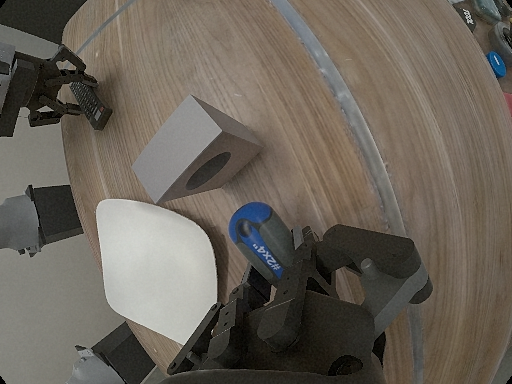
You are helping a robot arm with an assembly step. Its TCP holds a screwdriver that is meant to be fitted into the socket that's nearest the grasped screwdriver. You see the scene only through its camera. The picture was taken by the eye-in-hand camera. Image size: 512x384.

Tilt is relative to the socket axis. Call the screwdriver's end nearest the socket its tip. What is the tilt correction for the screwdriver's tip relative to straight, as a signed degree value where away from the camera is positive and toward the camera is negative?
-2°

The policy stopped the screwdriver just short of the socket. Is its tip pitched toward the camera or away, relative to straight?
Its tip is pitched away from the camera.
